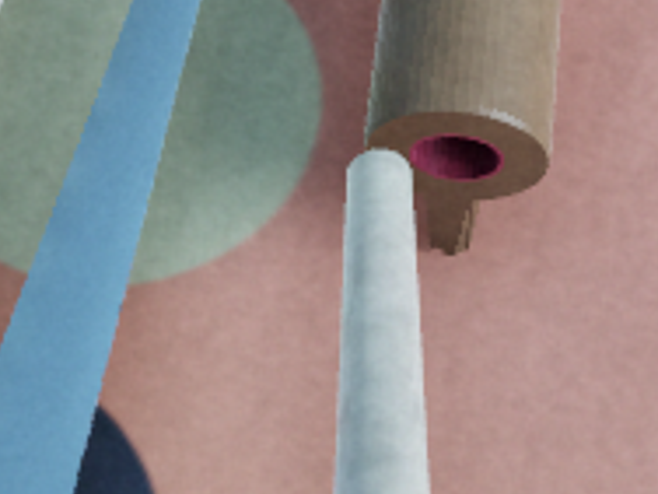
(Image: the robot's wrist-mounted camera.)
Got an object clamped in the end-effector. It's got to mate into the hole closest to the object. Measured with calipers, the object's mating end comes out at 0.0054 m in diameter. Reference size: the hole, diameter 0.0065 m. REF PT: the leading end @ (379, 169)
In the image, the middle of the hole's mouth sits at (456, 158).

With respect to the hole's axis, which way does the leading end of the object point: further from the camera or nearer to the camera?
Further
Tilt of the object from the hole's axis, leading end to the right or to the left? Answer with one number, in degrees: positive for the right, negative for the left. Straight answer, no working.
-5
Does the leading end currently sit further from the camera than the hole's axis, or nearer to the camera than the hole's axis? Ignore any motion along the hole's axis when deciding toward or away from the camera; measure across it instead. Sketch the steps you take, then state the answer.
Leading end at (379, 169), hole at (456, 158)
Gap along the axis ≈ 4.2 mm
Pushed straight in, it lands at (385, 118)
Its miss has a component of 32.1 px nearer to the camera
Scale that way ≈ 6.55 px/mm
Offset = 32.1 / 6.55 = 4.9 mm
=> Nearer
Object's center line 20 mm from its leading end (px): (380, 345)
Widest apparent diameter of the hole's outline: 86 px
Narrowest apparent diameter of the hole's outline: 41 px
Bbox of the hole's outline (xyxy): [413, 136, 499, 178]
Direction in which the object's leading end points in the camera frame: [0.00, -0.55, 0.83]
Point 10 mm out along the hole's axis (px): (445, 278)
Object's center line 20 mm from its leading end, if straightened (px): (348, 433)
